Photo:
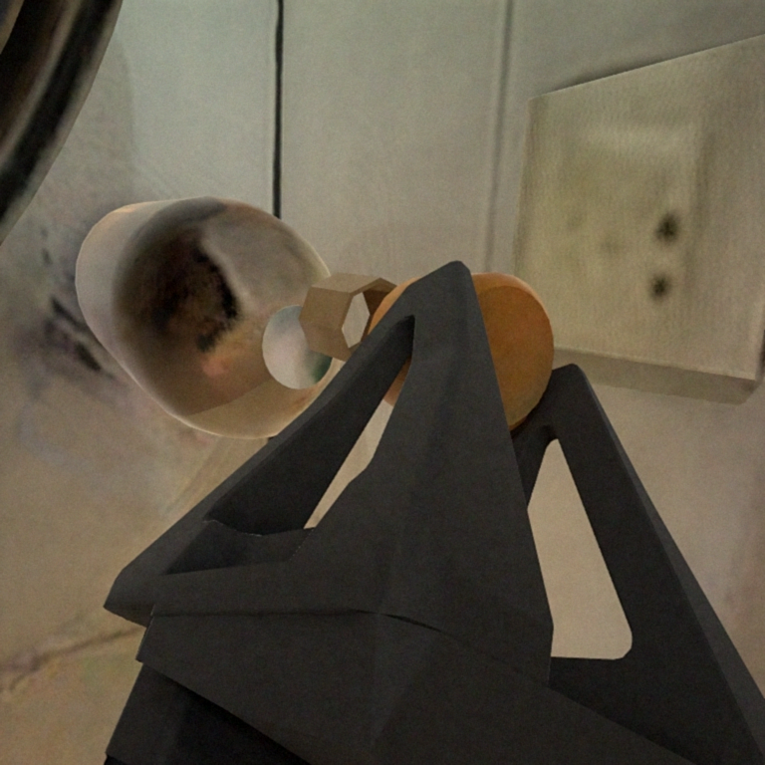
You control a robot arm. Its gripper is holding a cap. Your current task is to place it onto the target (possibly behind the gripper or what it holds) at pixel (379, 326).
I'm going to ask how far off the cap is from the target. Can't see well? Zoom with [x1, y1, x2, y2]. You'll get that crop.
[230, 180, 570, 520]
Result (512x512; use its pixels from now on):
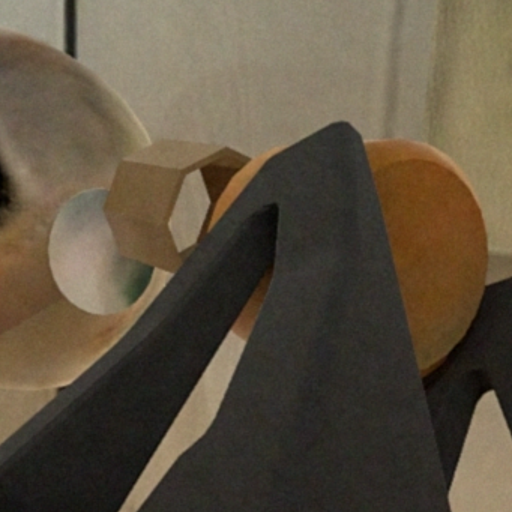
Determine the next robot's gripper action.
Tilt the cap's back end 4 degrees farther from the camera, pivoting on its leading end. Shift the cap 2.4 mm up in the image and 8.4 mm farther from the camera. Then slide it straight on.
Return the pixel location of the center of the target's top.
[225, 219]
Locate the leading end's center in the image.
[296, 251]
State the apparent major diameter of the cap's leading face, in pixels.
212 px
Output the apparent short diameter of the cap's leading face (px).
173 px
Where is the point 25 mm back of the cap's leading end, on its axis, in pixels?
[399, 272]
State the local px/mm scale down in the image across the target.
5.1
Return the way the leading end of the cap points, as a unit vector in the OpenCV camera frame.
[-0.49, -0.16, 0.85]
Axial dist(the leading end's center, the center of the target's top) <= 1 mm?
no
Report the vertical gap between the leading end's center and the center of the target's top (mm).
34.4 mm
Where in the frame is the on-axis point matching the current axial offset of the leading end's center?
[338, 246]
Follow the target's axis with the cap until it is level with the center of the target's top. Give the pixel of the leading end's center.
[186, 223]
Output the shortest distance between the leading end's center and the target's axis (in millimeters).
8.7 mm
